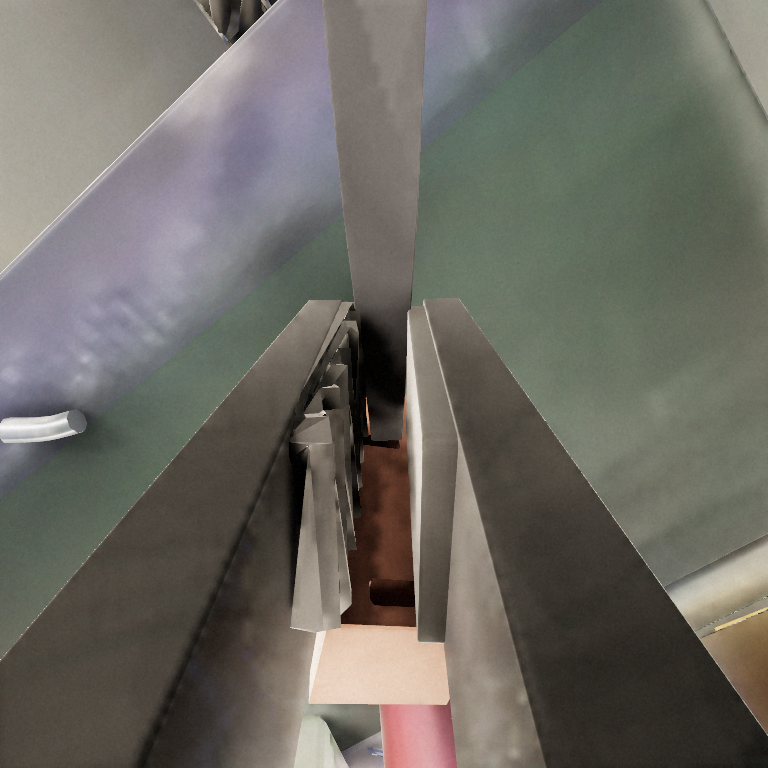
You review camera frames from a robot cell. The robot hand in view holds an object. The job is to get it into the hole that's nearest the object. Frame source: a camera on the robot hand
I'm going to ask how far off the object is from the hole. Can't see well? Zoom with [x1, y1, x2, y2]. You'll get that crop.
[330, 320, 480, 470]
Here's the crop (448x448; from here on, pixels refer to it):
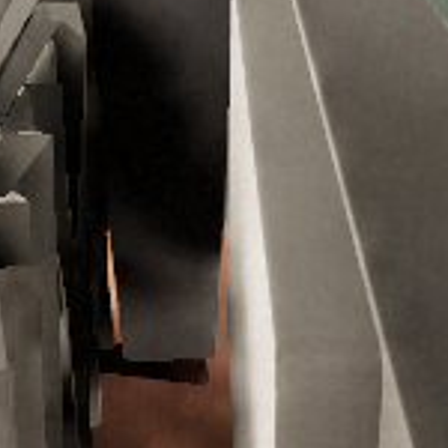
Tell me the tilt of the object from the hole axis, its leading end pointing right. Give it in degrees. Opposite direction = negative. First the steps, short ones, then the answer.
Leading end at (169, 348)
20 mm back along its center line: (165, 140)
If it were straight, that would be at (231, 109)
The difference has a component of 55.2 px left
At about 14.76 px/mm, that's 55.2 / 14.76 = 3.7 mm
Its back end leans asin(3.7 / 20) = 11° that way, so its leading end points right
Answer: 11
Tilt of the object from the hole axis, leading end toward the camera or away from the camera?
Away
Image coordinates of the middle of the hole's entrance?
(145, 361)
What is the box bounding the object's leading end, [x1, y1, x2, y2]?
[122, 337, 216, 360]
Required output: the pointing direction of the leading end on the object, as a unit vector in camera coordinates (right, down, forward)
[0.02, 0.77, 0.64]
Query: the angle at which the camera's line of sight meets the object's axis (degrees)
43°
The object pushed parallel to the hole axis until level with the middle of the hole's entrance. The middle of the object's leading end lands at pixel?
(165, 362)
